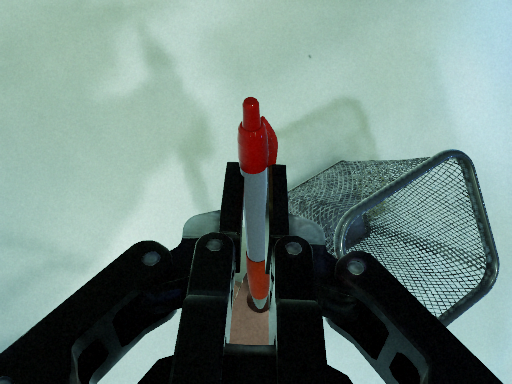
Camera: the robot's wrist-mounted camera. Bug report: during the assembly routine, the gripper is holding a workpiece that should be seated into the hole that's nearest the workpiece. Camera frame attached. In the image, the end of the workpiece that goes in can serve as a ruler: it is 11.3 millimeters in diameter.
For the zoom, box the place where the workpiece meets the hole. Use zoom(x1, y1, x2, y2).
zoom(210, 260, 310, 360)
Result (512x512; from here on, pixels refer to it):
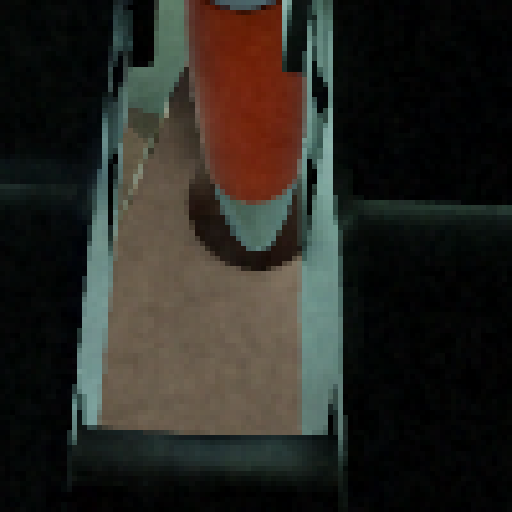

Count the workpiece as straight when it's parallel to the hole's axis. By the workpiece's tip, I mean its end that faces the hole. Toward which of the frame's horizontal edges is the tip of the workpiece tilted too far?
Toward the bottom edge

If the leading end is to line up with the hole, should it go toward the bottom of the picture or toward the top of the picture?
Up

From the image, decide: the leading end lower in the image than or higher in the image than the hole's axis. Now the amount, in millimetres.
Lower, 4 mm
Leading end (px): (257, 233)
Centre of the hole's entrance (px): (253, 204)
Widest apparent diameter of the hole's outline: 135 px
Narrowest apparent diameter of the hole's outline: 127 px
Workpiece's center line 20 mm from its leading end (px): (253, 147)
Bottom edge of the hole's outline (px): (253, 271)
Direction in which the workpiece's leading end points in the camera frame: [0.03, 0.65, 0.76]
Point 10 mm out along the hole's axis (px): (270, 176)
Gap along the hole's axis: 2 mm
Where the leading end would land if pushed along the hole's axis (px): (253, 238)
